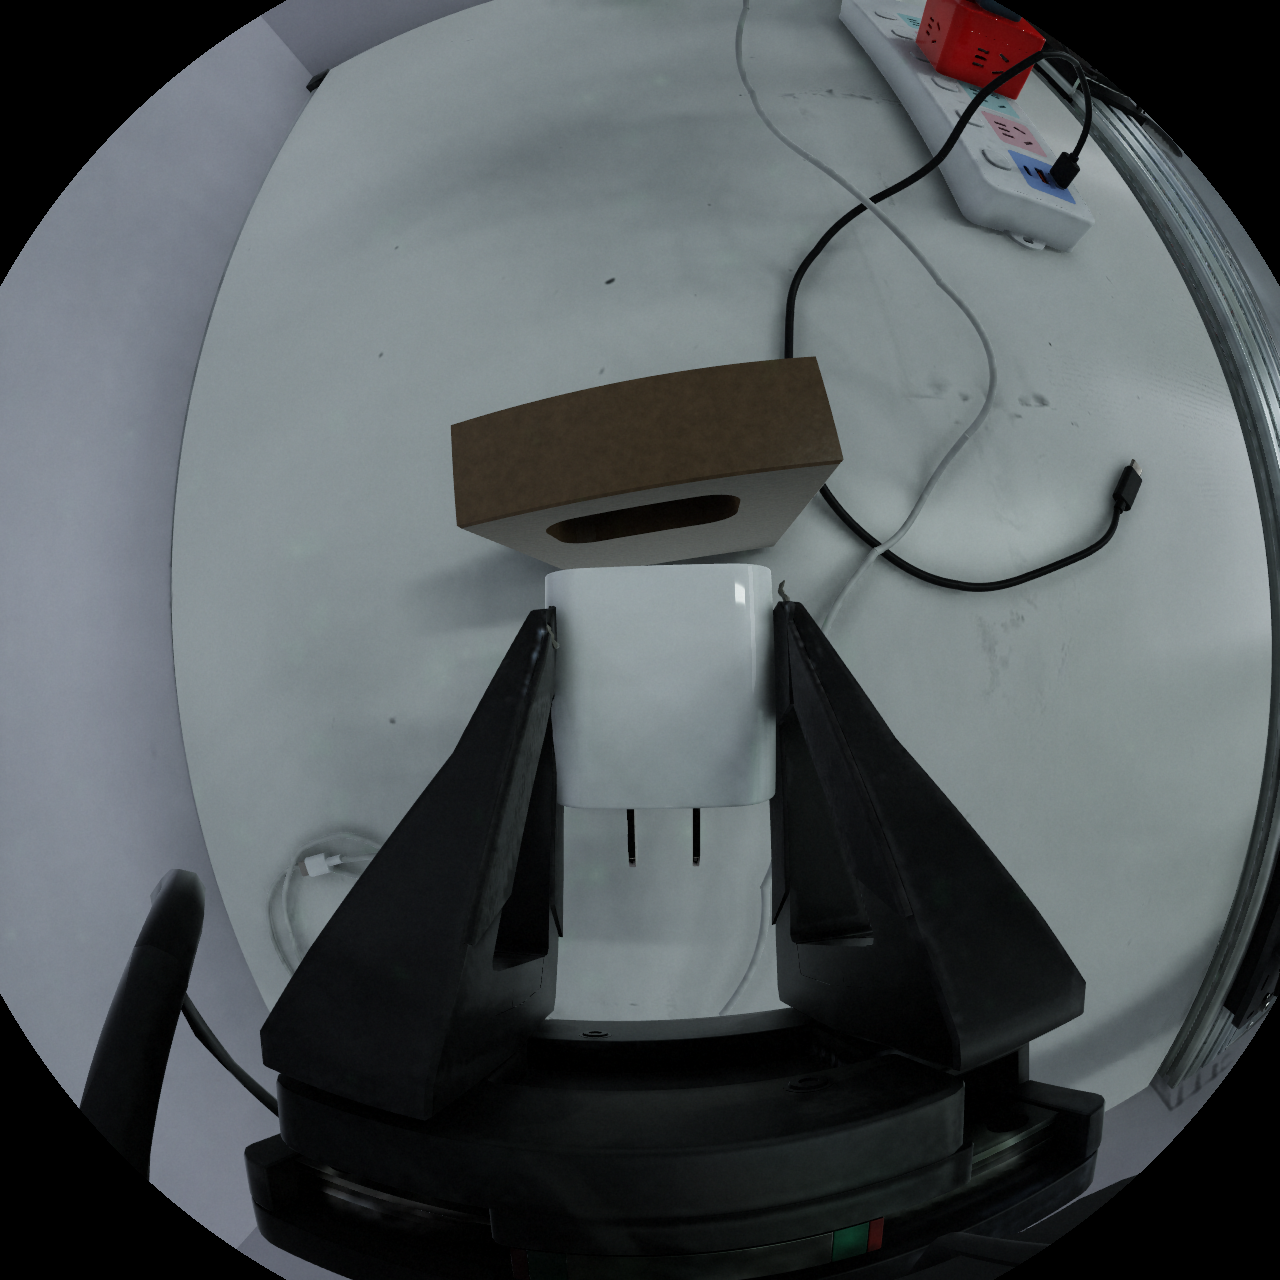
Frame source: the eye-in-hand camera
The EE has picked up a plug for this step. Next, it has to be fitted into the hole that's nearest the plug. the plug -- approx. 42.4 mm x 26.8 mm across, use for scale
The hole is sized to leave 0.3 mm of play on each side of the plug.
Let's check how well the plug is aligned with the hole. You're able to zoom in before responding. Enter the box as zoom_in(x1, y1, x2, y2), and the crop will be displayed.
zoom_in(310, 300, 980, 970)
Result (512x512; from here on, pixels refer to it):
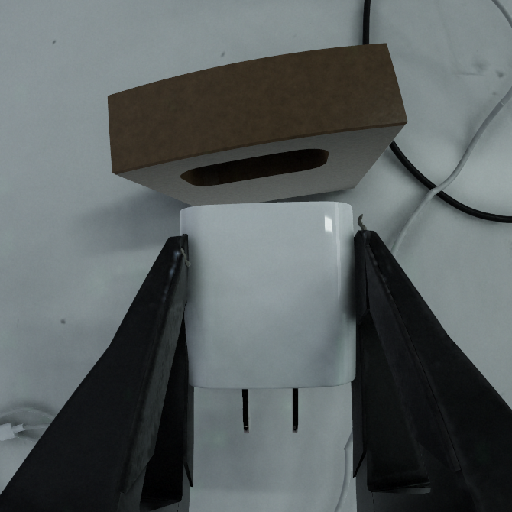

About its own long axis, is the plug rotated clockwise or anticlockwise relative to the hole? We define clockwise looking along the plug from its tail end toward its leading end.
Clockwise

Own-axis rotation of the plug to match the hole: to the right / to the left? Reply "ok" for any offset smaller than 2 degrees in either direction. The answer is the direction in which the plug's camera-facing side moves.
Left

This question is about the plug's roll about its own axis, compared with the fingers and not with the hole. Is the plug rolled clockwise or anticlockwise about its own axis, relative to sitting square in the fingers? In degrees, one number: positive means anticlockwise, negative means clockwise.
4

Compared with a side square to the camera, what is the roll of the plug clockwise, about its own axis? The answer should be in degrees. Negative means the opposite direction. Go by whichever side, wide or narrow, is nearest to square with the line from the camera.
-1

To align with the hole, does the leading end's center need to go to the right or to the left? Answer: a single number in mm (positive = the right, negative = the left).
-1

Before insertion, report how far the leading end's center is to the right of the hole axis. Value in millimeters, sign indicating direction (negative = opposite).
1

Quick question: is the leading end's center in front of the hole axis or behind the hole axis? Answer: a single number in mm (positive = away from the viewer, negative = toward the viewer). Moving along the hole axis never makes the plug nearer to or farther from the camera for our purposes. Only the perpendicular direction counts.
-14

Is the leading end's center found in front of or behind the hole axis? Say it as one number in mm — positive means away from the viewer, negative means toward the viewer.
-14

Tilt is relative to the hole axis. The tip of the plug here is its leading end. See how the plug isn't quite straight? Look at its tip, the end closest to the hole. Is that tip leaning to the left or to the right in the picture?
Right

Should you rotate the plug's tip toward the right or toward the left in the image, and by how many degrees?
Toward the left, 7°

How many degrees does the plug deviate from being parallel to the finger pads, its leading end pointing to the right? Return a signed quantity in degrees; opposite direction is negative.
0

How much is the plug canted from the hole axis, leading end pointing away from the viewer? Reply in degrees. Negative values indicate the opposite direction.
3

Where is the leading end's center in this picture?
(266, 212)

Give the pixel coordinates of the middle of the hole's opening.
(255, 168)

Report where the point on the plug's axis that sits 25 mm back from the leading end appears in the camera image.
(268, 310)

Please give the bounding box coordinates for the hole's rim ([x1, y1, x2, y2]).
[180, 148, 328, 185]

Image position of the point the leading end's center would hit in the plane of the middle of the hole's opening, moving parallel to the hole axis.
(257, 156)
